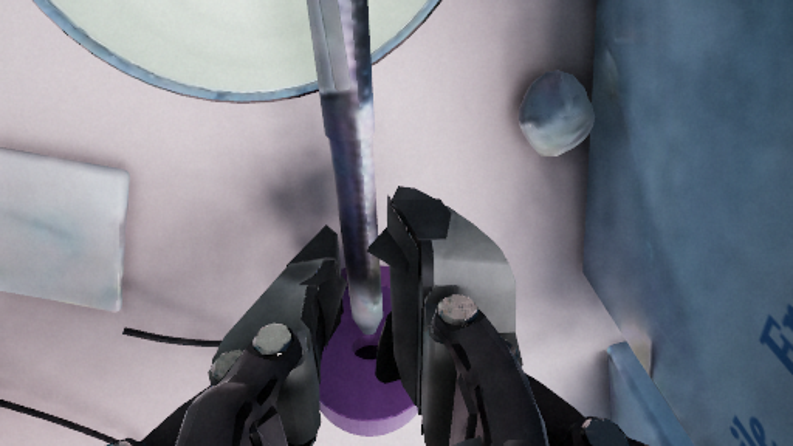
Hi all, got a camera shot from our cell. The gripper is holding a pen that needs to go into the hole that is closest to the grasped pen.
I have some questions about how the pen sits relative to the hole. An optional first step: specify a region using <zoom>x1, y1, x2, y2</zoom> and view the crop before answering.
<zoom>290, 270, 450, 430</zoom>
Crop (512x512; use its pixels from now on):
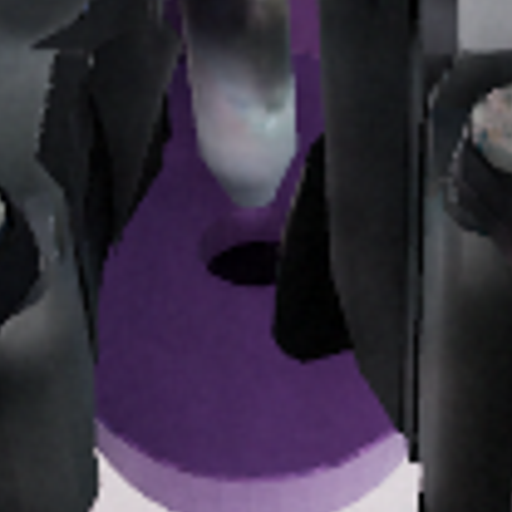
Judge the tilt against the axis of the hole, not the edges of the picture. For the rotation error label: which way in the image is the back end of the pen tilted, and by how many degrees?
Left, 3°
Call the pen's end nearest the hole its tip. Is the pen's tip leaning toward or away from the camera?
It's leaning toward the camera.
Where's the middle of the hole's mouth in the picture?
(258, 246)
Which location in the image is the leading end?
(253, 198)
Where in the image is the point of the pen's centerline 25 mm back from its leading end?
(239, 60)
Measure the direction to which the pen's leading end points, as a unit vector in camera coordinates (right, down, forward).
[0.02, 0.73, 0.68]
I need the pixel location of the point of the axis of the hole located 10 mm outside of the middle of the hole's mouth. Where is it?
(258, 217)
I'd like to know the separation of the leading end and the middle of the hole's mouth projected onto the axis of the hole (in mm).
14.8 mm
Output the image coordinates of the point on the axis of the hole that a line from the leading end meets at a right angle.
(257, 203)
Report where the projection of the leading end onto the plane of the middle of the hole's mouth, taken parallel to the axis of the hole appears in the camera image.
(253, 241)
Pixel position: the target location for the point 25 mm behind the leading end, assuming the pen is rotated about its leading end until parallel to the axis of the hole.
(252, 109)
